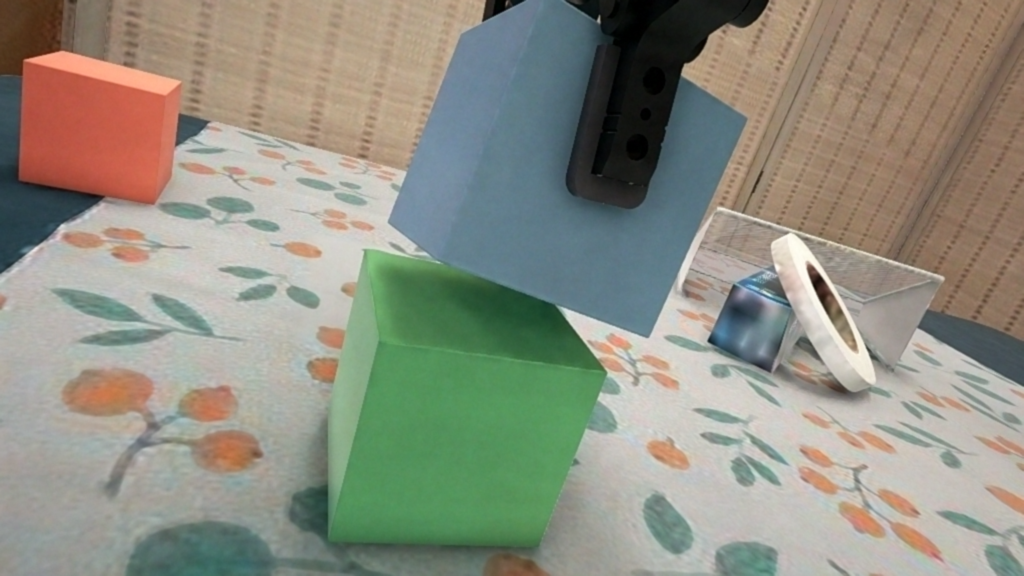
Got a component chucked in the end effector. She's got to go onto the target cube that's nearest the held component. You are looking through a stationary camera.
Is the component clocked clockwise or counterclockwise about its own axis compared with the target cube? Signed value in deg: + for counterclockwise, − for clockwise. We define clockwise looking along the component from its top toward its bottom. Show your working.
Across its bottom, its midline runs from x=407, y=238 to x=592, y=308
Matched to the target cube, that would run from x=406, y=238 to x=594, y=309
So it's rolled about 2° counterclockwise
So: 2
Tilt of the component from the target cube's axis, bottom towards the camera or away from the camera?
Towards
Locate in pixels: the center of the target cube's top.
x=476, y=304
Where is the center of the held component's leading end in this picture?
x=507, y=276
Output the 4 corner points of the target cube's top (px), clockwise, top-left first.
x=364, y=247, x=539, y=281, x=610, y=372, x=377, y=338
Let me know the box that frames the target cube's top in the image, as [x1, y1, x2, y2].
[364, 247, 610, 372]
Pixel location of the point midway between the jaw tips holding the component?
x=544, y=188
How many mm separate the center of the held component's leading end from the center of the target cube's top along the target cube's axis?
13.3 mm
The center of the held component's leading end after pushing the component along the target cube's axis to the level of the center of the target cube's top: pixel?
x=495, y=312
